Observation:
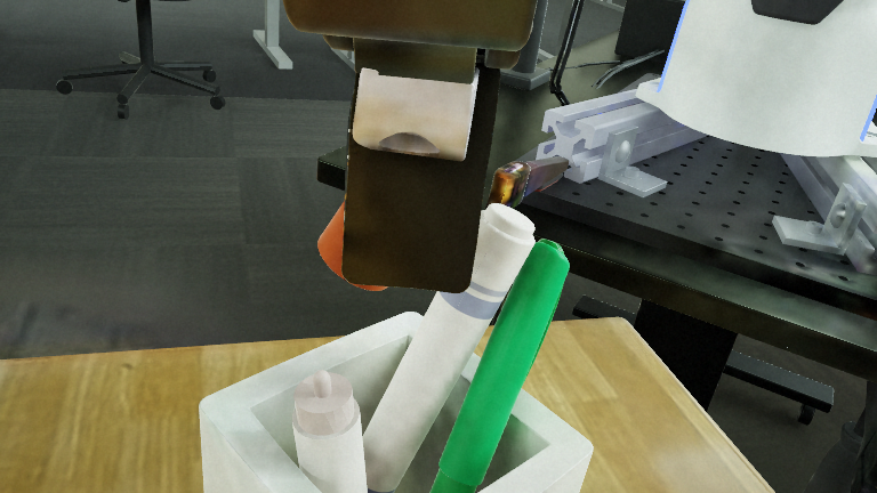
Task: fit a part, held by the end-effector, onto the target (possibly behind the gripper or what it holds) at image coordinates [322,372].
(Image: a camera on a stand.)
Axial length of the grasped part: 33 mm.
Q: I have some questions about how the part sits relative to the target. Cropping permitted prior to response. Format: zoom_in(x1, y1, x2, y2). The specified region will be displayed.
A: zoom_in(210, 180, 450, 420)
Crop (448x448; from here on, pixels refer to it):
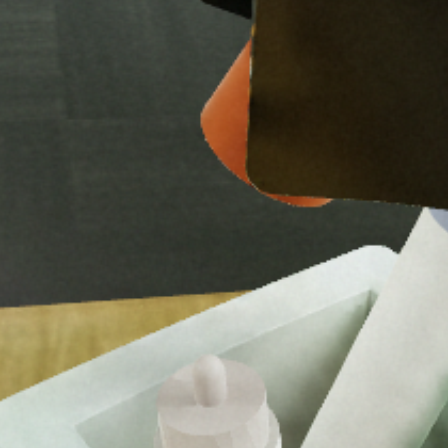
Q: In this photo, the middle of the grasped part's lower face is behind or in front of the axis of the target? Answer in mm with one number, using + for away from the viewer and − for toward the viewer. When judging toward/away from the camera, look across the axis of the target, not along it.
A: 2.1
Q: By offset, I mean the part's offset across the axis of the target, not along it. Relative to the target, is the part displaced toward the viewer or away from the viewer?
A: Away from the viewer
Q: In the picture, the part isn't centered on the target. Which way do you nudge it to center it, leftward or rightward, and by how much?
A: Leftward, 4.8 mm
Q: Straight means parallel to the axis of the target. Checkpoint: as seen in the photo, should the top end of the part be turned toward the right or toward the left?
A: left
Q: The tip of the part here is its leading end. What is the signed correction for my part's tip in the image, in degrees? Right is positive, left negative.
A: 27°
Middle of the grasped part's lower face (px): (268, 153)
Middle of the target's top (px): (209, 359)
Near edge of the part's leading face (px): (266, 196)
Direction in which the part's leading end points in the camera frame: [-0.56, 0.73, 0.38]
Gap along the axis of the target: 25.3 mm
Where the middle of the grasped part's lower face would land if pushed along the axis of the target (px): (253, 349)
